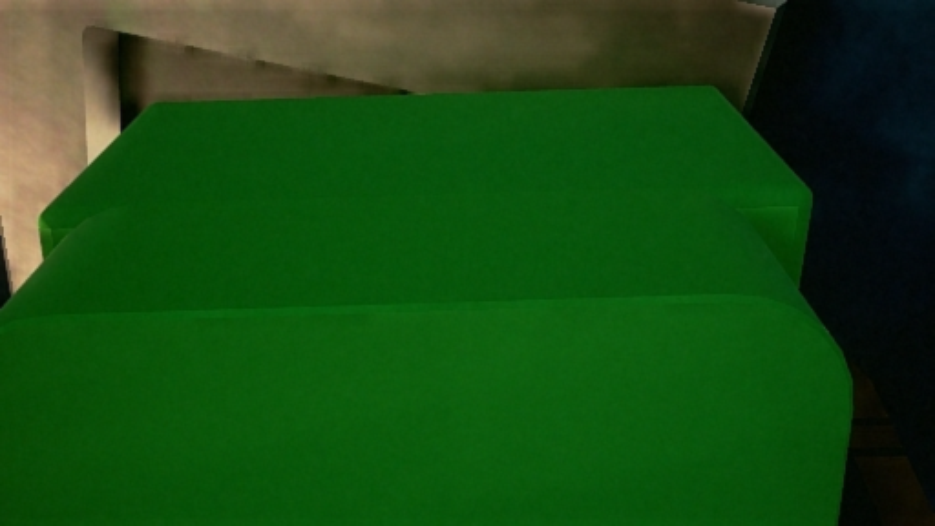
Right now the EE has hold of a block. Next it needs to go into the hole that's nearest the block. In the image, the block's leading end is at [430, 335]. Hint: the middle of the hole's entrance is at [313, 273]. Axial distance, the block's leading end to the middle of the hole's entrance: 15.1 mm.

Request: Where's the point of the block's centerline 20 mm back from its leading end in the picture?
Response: [427, 420]

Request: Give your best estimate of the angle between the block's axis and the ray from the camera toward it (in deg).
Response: 27

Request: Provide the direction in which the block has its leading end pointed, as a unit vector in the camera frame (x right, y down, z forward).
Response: [-0.01, -0.40, 0.92]

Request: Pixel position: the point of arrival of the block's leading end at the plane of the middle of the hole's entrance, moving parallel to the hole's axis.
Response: [452, 265]

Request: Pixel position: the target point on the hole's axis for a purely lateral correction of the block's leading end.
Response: [280, 342]

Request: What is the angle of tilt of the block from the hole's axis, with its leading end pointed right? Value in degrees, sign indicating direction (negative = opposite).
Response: -5

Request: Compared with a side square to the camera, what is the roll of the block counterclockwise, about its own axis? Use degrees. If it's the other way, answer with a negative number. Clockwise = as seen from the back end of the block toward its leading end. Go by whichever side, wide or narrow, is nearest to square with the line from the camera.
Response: +4

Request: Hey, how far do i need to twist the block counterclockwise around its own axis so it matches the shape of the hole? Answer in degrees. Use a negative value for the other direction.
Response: -10

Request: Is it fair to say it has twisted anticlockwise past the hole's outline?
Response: Yes

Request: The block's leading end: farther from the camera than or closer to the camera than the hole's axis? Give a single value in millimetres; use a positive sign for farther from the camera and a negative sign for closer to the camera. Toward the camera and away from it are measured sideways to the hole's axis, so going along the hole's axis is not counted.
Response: -10.6

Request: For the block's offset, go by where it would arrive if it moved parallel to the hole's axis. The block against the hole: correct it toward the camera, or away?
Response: away

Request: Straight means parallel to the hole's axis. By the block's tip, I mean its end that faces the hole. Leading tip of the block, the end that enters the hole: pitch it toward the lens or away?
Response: Toward the lens
